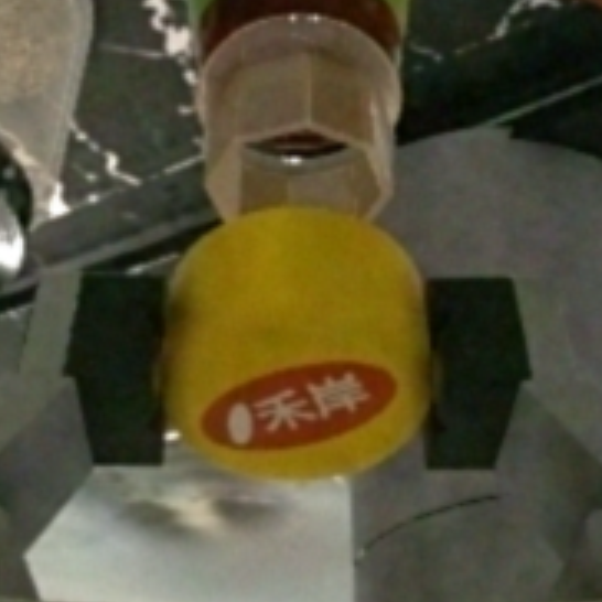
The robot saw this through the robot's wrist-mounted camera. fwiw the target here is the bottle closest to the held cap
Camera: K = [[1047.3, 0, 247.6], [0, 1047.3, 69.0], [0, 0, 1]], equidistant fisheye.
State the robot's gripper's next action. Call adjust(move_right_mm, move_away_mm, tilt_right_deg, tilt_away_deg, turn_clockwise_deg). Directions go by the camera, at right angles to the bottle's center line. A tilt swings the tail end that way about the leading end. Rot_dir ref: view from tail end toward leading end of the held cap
adjust(0.3, 0.1, 0, 10, 0)
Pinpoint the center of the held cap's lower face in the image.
(295, 304)
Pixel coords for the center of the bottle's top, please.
(298, 189)
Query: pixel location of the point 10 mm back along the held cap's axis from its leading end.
(296, 363)
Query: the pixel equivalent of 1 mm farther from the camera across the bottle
5.1
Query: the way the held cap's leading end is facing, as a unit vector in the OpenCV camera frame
[0.03, -0.50, 0.86]
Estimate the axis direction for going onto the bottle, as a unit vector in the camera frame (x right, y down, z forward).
[0.03, -0.64, 0.77]
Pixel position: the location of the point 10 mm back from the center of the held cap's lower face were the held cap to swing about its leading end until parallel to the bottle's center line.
(295, 372)
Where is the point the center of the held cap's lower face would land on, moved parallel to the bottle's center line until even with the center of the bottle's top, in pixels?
(296, 189)
